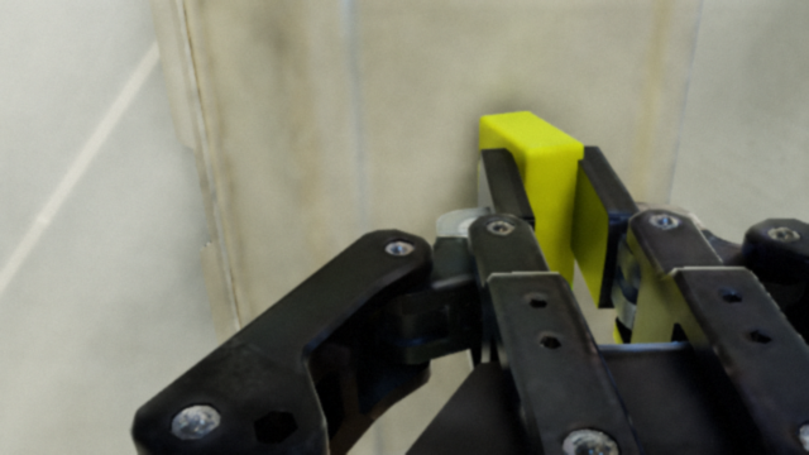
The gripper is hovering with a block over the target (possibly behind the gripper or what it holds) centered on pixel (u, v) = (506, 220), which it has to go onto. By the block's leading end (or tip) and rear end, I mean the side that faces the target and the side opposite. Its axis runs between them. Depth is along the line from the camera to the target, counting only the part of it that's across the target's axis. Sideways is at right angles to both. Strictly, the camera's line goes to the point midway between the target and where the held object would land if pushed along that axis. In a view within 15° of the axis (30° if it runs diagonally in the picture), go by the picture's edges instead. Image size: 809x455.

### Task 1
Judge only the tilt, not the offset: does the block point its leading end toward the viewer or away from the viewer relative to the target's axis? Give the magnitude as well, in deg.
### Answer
Away, 4°

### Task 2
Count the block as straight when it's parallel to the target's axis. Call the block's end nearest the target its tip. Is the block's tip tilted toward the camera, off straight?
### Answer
No.

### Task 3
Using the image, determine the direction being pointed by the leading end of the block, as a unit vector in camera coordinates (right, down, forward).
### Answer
[-0.28, -0.40, 0.87]

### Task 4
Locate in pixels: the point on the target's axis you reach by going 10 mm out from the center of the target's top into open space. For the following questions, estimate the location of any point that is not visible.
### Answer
x=521, y=237

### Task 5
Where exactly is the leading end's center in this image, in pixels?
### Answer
x=500, y=217

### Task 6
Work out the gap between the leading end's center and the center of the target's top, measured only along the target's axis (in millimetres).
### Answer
5.3 mm

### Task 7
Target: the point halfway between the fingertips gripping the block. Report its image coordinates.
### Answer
x=534, y=187

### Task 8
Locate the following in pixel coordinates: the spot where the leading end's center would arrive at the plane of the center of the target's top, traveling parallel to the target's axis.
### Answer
x=492, y=209

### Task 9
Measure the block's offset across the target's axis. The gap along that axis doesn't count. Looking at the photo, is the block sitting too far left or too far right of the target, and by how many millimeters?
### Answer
Too far left, 0.6 mm

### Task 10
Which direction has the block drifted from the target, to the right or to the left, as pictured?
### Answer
It has drifted to the left.

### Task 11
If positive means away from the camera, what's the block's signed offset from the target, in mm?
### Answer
-6.0 mm

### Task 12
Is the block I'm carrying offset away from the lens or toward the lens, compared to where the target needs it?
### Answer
It's offset toward the lens.
